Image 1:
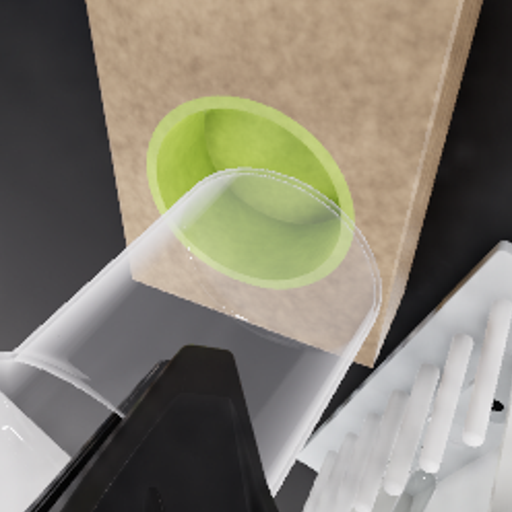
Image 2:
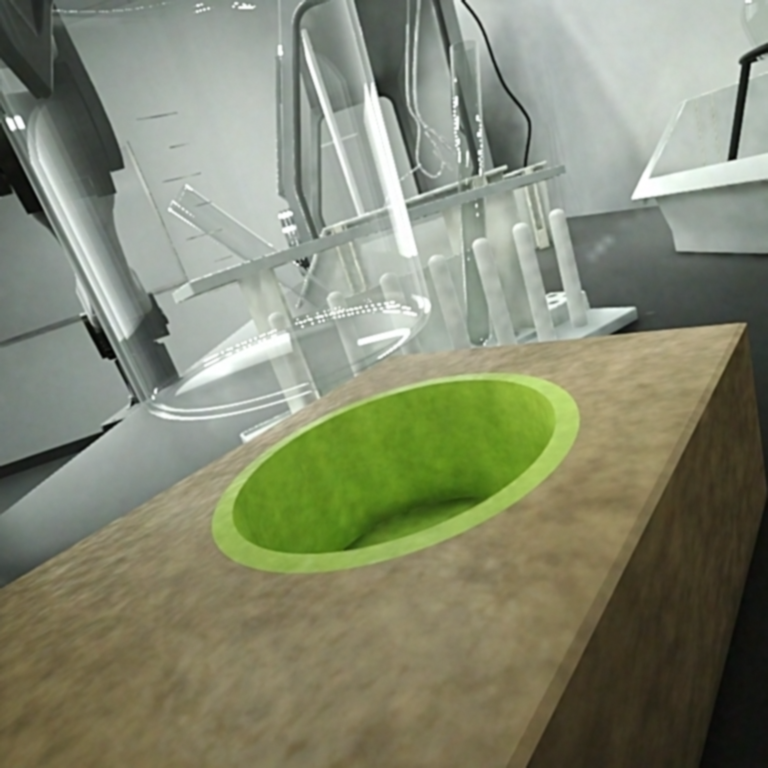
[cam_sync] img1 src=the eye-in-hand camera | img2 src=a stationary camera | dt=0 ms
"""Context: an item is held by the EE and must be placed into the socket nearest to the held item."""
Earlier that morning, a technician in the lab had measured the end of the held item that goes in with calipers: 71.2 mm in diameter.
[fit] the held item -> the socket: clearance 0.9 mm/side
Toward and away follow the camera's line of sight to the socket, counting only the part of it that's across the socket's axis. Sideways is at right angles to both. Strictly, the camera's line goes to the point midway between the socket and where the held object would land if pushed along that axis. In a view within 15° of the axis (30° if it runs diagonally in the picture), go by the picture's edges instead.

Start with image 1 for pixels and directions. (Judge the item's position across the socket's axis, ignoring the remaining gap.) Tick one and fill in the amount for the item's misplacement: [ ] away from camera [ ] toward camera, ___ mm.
Toward camera, 9.5 mm
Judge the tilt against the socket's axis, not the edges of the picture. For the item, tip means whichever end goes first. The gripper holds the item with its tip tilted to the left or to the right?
The tip is tilted to the right.
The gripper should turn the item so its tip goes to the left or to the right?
So the tip goes to the left.
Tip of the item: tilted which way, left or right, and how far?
4° to the right
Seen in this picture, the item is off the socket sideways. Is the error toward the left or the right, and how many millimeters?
Toward the right, 21.0 mm
